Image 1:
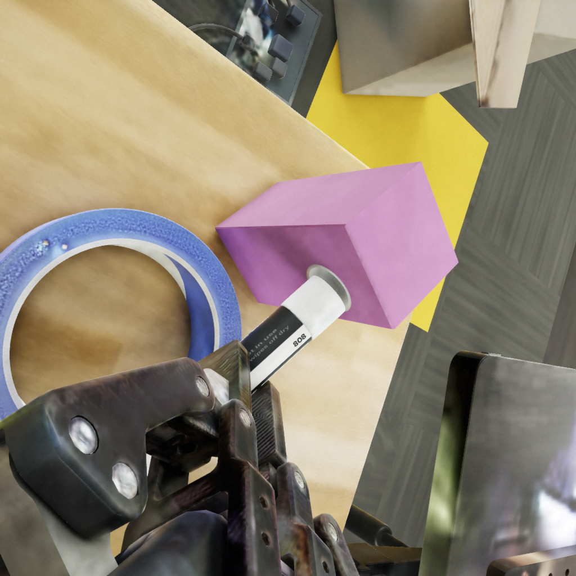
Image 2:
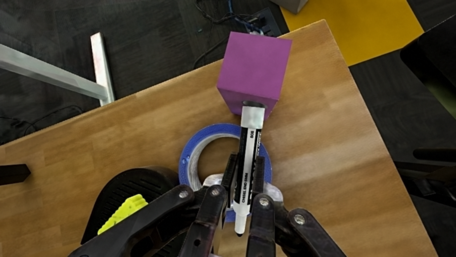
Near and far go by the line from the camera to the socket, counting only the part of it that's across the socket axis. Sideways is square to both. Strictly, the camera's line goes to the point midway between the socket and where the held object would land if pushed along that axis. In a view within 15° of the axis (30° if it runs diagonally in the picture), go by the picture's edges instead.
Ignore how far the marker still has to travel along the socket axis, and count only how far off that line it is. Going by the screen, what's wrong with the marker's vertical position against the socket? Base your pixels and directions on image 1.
It's low
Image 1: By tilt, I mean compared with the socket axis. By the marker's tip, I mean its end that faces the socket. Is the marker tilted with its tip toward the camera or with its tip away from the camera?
It's tilted 14° with its tip toward the camera.
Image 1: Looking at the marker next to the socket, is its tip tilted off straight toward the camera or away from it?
Its tip is tilted off toward the camera.
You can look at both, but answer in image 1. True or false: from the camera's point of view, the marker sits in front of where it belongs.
True
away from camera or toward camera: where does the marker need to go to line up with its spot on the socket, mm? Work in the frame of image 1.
away from camera, 2.9 mm
